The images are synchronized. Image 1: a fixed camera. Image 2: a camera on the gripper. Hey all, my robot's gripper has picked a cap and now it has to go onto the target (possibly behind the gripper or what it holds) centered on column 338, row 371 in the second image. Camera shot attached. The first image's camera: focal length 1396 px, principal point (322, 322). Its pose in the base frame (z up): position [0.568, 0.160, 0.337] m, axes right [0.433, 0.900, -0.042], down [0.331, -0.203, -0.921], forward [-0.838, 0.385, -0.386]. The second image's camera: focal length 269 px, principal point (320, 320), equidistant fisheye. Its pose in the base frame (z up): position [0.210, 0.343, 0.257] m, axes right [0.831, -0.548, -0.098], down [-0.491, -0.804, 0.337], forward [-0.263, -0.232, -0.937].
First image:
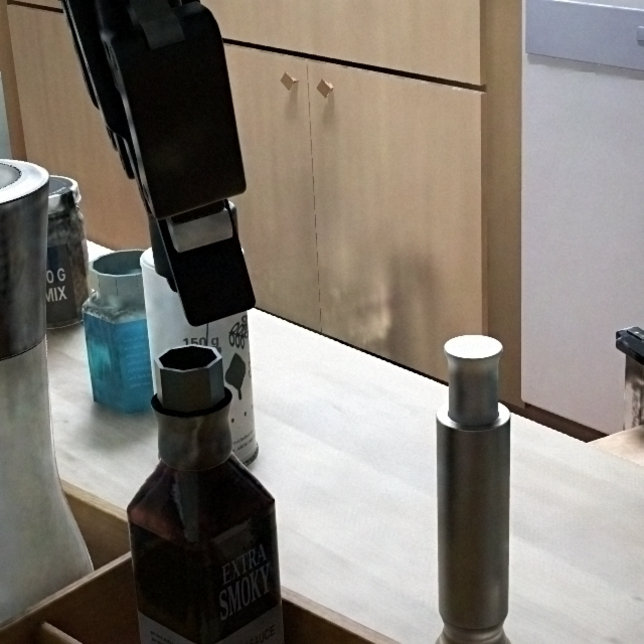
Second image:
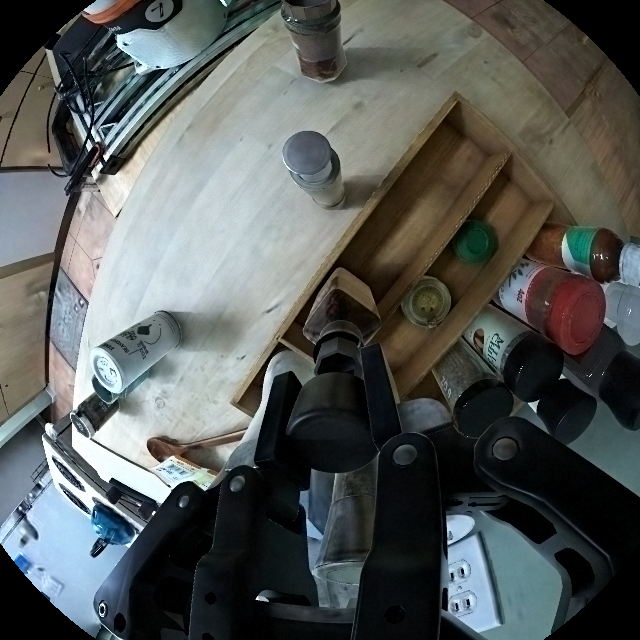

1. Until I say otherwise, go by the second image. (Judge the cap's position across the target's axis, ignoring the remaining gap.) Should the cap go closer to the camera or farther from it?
Farther
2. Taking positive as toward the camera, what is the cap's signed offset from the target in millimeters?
+5.9 mm
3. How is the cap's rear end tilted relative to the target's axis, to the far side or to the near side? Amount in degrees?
far side, 1 degree
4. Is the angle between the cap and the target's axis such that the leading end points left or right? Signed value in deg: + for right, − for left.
1
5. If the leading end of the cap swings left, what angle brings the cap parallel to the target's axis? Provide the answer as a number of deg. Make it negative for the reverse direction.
1
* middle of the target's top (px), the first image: (187, 357)
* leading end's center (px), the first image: (197, 265)
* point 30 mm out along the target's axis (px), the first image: (180, 271)
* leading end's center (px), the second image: (337, 406)
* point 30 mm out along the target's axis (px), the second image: (335, 415)
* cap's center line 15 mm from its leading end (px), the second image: (334, 438)
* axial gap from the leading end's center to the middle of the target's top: 32.2 mm
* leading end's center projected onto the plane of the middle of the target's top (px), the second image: (340, 360)
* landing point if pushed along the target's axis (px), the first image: (205, 359)
